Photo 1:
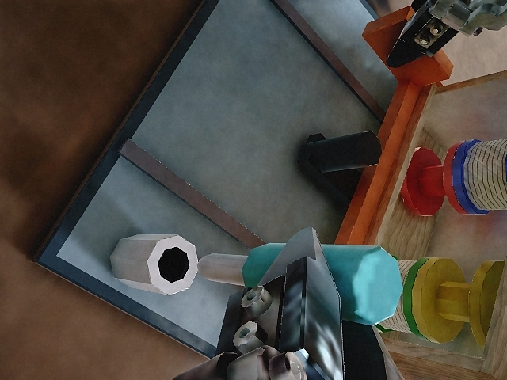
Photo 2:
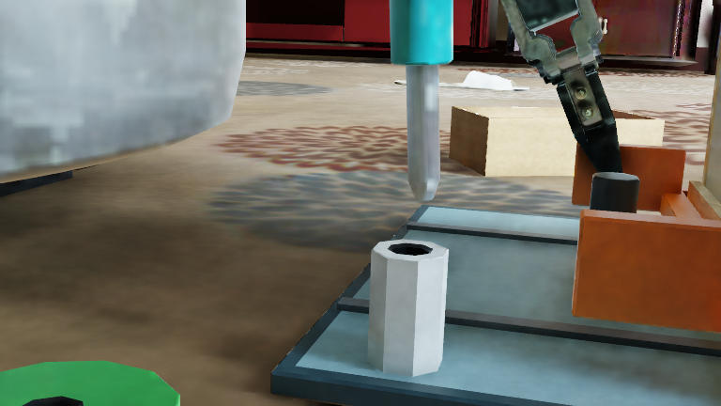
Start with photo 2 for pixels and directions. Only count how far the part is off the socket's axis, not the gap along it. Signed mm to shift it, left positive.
3.5 mm

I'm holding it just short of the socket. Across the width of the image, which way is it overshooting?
To the right.

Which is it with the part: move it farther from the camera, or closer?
Move it closer to the camera, 1.5 mm.

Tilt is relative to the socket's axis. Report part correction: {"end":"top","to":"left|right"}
{"end":"top","to":"right"}

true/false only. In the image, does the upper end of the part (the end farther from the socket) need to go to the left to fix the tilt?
false

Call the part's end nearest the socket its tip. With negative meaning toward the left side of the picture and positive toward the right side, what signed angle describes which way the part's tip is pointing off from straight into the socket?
+4°
